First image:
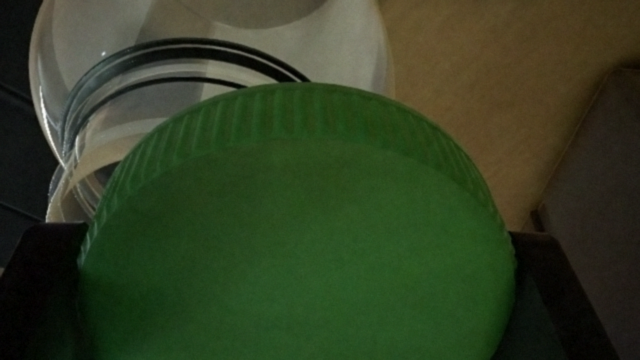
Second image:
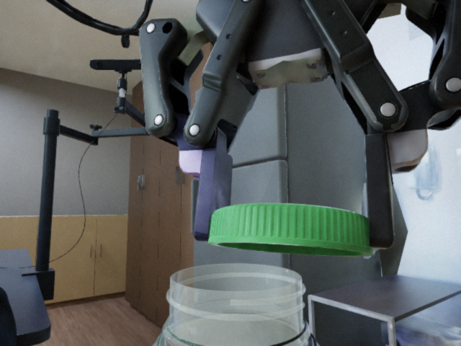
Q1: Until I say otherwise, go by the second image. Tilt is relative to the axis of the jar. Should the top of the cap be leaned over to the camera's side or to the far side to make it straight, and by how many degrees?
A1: To the camera's side, 10 degrees.

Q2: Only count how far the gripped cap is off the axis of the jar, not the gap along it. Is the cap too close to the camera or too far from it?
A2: Too far

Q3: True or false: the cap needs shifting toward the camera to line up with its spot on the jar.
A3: True

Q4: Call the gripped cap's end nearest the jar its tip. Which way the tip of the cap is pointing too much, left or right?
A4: It points too much to the left.

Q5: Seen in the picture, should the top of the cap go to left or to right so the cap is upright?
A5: left

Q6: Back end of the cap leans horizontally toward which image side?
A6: Right

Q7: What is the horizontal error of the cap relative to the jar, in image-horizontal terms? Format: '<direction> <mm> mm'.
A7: right 19.2 mm

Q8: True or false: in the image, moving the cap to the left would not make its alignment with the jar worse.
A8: True
